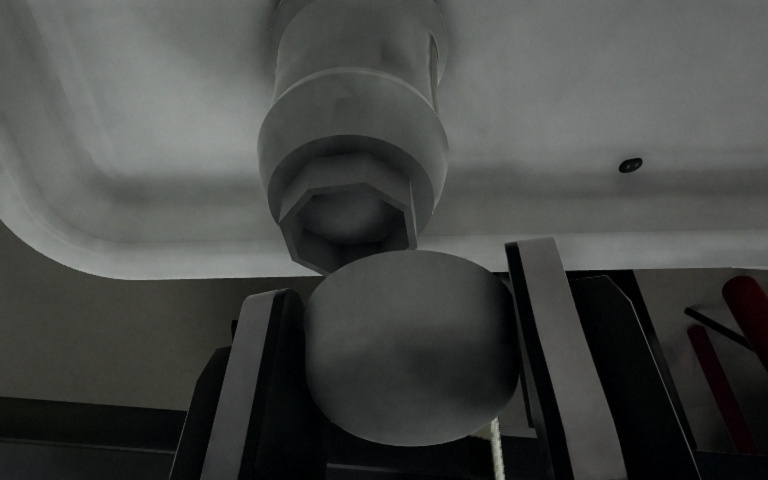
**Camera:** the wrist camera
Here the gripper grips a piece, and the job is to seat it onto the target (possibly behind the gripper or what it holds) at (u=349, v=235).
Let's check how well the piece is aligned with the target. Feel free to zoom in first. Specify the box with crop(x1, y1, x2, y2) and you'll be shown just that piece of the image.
crop(260, 70, 650, 460)
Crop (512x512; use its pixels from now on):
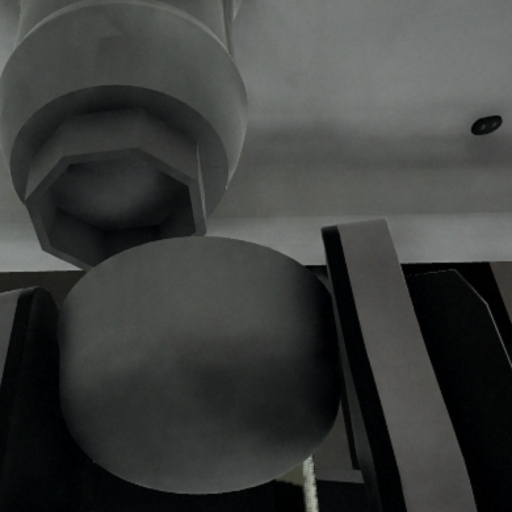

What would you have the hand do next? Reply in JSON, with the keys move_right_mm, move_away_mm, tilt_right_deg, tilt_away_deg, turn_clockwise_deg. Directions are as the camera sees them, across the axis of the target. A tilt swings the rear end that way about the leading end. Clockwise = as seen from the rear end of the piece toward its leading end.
{"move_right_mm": -9.9, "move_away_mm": 5.2, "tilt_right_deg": 1, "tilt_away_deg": 2, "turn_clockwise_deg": 0}
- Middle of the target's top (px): x=117, y=217
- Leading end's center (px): x=197, y=338
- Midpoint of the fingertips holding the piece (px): x=193, y=297
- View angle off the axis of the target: 44.3°
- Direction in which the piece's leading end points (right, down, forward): [0.01, -0.67, 0.74]
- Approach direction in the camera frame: [0.00, -0.70, 0.71]

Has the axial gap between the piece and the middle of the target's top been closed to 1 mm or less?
No
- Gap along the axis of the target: 2.44 cm
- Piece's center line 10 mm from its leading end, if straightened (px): x=200, y=416
